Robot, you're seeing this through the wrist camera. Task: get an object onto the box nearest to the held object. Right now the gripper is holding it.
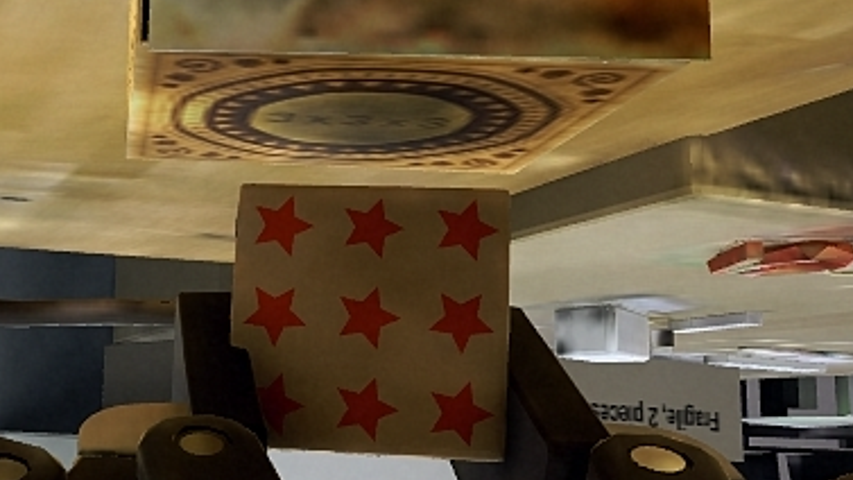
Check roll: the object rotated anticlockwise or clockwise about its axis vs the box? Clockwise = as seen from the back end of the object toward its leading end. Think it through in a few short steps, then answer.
Across its leading end, its midline runs from (243, 201) to (493, 207)
Matched to the box, that would run from (243, 198) to (489, 210)
So it's rolled about 9° anticlockwise
=> anticlockwise

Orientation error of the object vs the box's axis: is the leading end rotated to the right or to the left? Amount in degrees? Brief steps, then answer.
Leading end at (366, 204)
30 mm back along its center line: (361, 451)
If it were straight, that would be at (365, 451)
The difference has a component of 3.7 px to the left
At about 8.56 px/mm, that's 3.7 / 8.56 = 0.4 mm
Its back end leans asin(0.4 / 30) = 1° that way, so its leading end points to the right
=> right, 1°

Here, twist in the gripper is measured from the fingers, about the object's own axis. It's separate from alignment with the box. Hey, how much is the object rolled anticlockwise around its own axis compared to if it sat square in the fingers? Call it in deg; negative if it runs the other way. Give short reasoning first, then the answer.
Across its leading end, its midline runs from (243, 201) to (493, 207)
Square in the fingers, that would run from (243, 198) to (489, 209)
So it's rolled about 8° anticlockwise
=> 8
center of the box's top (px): (358, 119)
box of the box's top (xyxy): [123, 42, 698, 174]
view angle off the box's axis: 76°
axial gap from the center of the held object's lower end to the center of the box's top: 10.5 mm
